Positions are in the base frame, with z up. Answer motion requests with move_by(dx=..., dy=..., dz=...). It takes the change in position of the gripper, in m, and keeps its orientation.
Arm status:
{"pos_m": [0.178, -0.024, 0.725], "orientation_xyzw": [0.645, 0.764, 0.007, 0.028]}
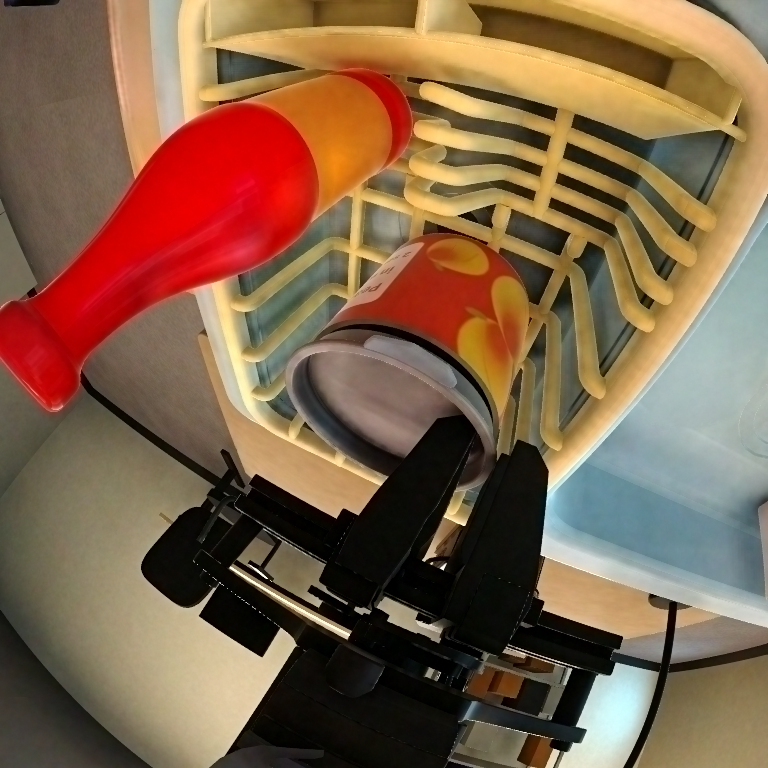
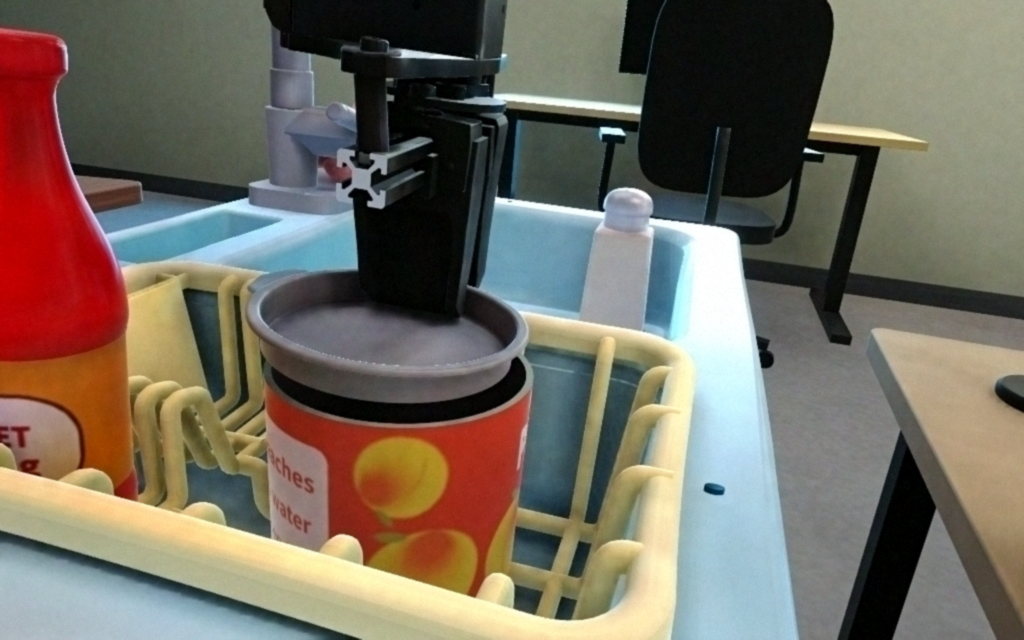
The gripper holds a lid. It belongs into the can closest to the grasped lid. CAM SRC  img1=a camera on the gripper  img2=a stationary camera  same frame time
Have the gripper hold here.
move_by(dx=0.000, dy=0.000, dz=0.000)
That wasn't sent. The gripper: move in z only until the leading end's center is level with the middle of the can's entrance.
move_by(dx=0.000, dy=0.000, dz=-0.004)
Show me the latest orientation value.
[0.645, 0.764, 0.007, 0.028]
